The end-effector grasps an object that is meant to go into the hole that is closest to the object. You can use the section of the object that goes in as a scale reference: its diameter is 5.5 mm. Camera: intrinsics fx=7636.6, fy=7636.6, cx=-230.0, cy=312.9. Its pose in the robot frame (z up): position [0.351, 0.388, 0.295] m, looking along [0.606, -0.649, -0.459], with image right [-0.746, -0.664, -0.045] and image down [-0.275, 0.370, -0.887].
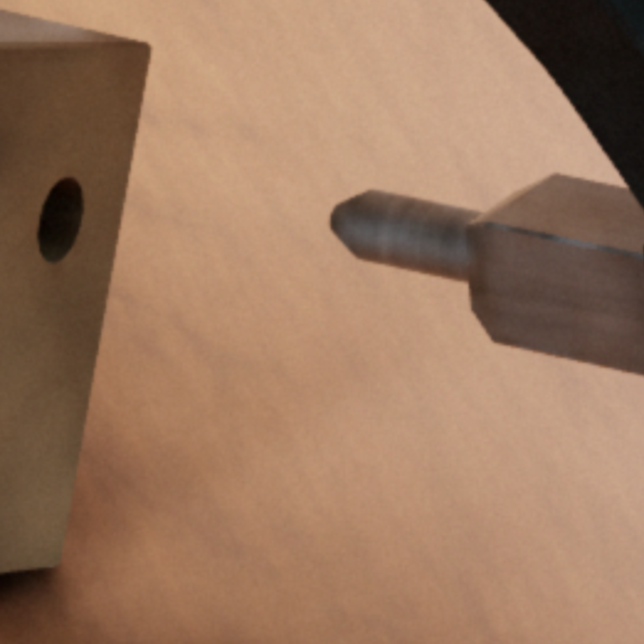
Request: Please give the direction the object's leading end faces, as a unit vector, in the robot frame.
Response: [0.99, 0.07, -0.07]
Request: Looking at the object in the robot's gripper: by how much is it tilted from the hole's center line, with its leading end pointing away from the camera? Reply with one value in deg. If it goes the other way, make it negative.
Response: 6.5
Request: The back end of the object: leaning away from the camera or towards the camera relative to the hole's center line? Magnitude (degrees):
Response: towards, 6.5°
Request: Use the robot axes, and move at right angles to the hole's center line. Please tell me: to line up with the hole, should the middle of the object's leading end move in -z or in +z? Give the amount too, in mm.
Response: -z, 3.7 mm
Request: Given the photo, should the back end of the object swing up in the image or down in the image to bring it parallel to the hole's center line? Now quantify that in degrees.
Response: down, 1.1°
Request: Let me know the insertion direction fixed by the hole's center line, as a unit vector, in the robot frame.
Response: [0.99, 0.16, 0.00]
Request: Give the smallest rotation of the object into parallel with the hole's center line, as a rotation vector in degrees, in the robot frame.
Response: [1, -4, 5]
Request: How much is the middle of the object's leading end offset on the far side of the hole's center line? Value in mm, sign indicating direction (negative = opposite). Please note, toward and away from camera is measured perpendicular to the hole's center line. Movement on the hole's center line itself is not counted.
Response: 1.4
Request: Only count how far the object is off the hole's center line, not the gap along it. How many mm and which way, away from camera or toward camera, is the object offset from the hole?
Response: 1.4 mm away from the camera.
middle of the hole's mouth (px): [60, 219]
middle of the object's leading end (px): [335, 217]
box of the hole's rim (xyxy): [37, 176, 83, 263]
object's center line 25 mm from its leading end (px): [616, 277]
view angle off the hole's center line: 62.1°
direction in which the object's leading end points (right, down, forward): [-0.78, -0.18, 0.59]
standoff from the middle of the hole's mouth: 22.1 mm
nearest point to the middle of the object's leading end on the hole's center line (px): [311, 280]
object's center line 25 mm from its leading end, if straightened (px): [631, 287]
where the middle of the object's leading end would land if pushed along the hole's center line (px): [84, 158]
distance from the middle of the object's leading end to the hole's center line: 5.3 mm
